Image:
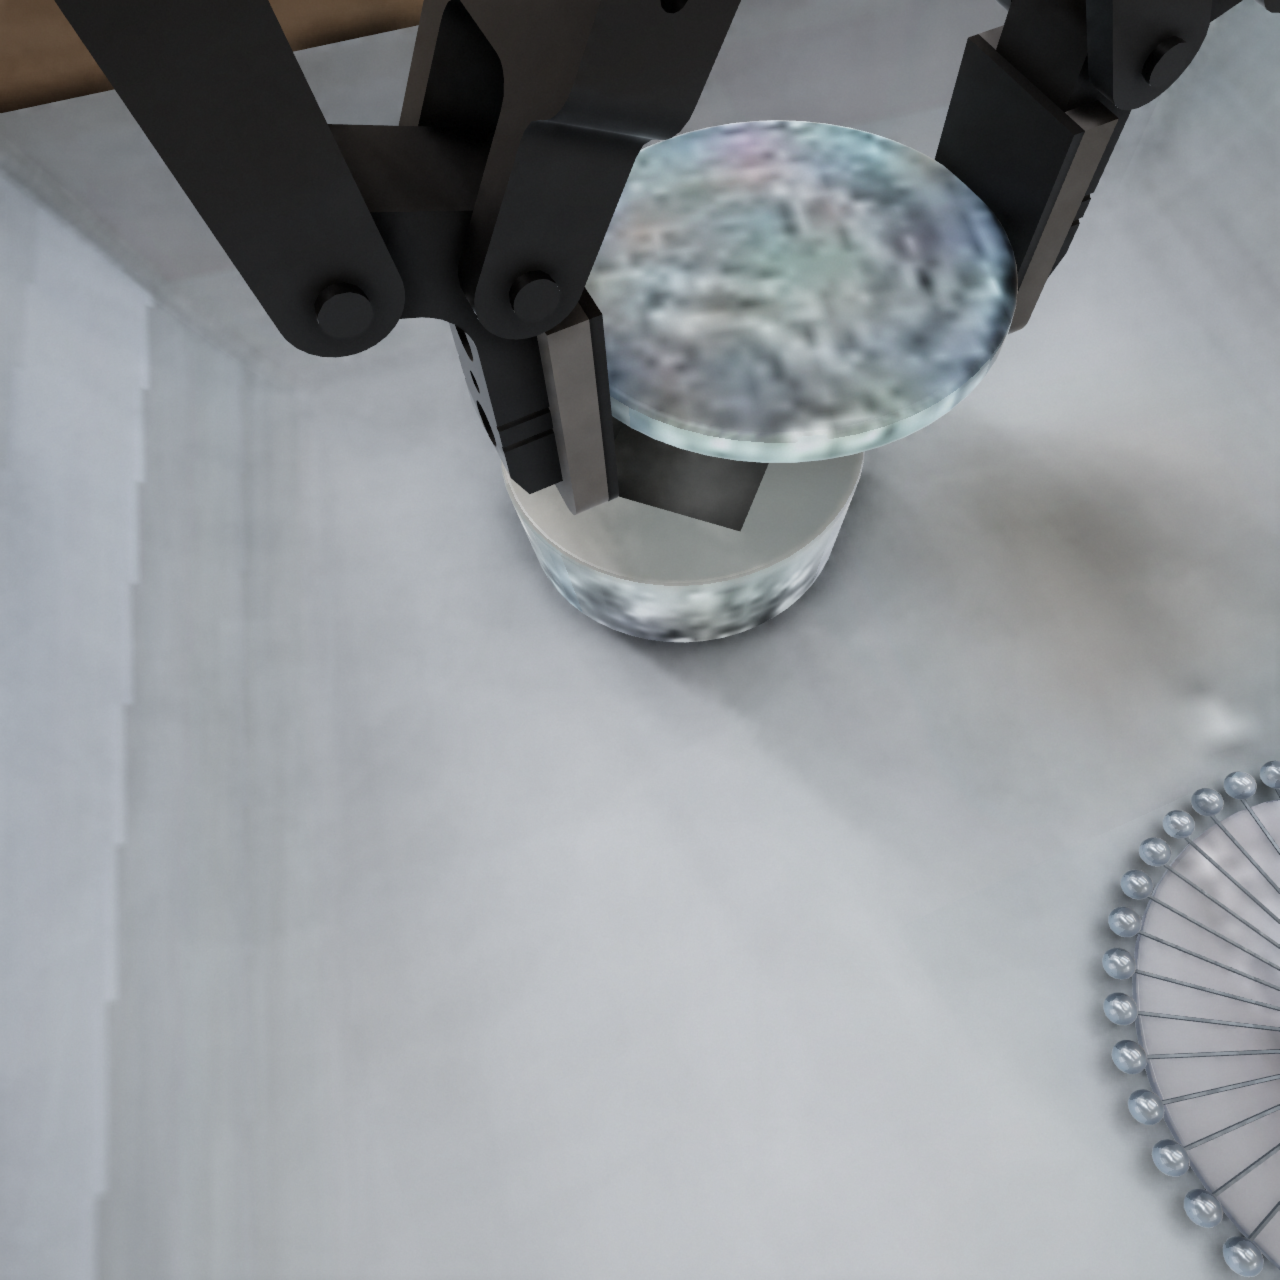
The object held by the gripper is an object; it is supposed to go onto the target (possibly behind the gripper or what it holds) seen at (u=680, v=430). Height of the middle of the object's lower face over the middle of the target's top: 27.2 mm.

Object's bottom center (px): [771, 288]
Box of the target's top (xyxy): [498, 300, 865, 586]
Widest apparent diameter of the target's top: 368 px
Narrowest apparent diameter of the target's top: 284 px
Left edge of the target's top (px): [498, 428]
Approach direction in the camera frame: [0.06, 0.48, 0.88]
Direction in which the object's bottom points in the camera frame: [0.06, 0.50, 0.87]
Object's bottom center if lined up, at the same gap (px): [676, 300]
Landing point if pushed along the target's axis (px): [761, 419]
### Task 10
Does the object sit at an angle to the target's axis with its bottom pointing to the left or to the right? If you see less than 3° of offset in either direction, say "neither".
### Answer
neither
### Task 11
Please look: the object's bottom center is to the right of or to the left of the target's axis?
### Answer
Right
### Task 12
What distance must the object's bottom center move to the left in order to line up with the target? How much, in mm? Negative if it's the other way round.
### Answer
13.3
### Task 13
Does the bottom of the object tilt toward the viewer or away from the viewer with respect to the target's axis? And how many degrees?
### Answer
Toward, 1°
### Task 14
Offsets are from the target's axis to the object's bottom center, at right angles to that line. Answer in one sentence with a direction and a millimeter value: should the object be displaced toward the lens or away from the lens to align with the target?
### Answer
It should be displaced 2.4 mm toward the lens.
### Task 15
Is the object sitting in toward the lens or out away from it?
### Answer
out
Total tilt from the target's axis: 1°
